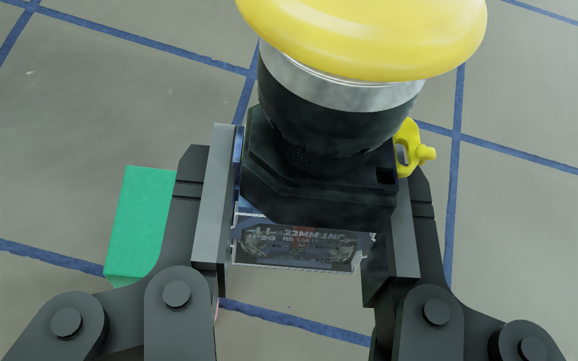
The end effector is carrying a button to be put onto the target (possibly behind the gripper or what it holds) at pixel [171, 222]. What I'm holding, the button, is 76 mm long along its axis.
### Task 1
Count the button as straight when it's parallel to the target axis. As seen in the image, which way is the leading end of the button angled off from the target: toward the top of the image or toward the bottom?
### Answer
bottom
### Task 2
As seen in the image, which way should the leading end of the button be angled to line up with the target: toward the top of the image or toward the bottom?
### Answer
top
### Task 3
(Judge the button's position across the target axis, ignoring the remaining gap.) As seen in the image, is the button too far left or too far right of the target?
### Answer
Too far right
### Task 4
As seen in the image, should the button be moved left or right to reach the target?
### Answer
Left
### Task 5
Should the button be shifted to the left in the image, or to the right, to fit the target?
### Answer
It should be shifted to the left.
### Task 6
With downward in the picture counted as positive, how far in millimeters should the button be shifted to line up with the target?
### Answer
-23 mm
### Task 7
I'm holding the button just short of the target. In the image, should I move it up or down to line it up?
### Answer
up
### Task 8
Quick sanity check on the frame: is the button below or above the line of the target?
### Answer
Below
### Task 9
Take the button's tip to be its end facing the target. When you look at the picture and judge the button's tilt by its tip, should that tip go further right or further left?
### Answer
The tip should go further left.
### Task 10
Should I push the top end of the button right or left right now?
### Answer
Right
